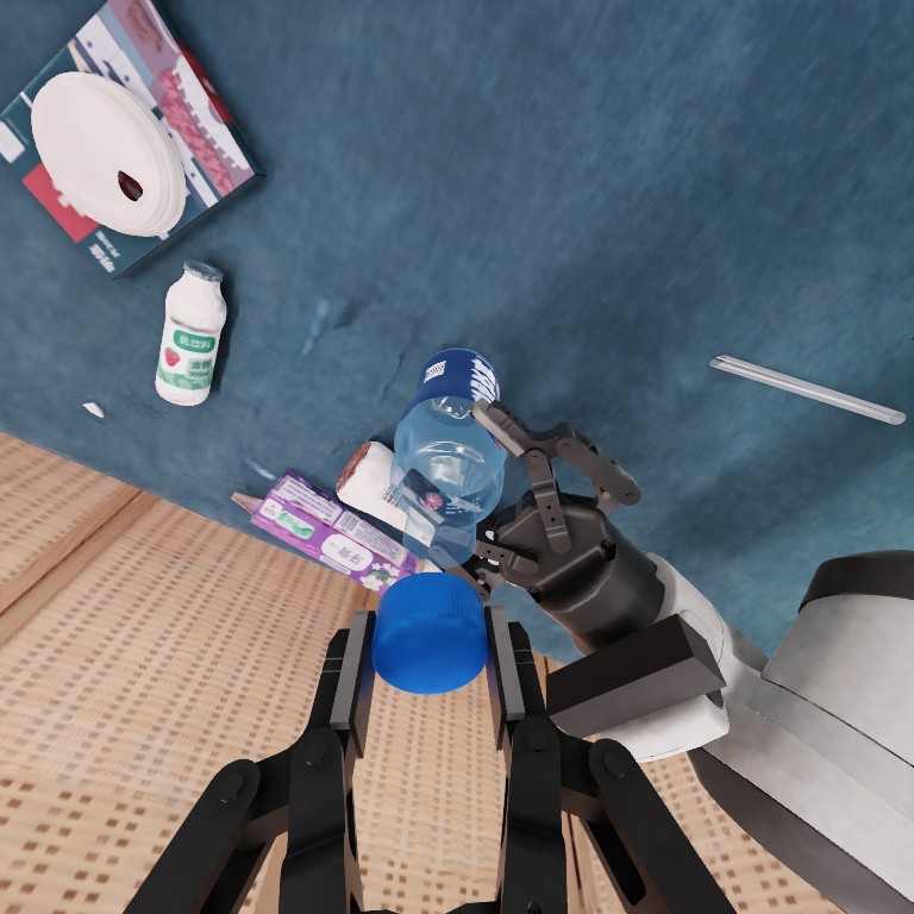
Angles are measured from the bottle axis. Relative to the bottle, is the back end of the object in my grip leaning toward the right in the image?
Yes

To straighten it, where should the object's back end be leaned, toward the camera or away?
It should be leaned away from the camera.

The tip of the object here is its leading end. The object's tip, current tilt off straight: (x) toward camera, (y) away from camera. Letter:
y

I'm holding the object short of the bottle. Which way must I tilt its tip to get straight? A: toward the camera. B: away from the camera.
A
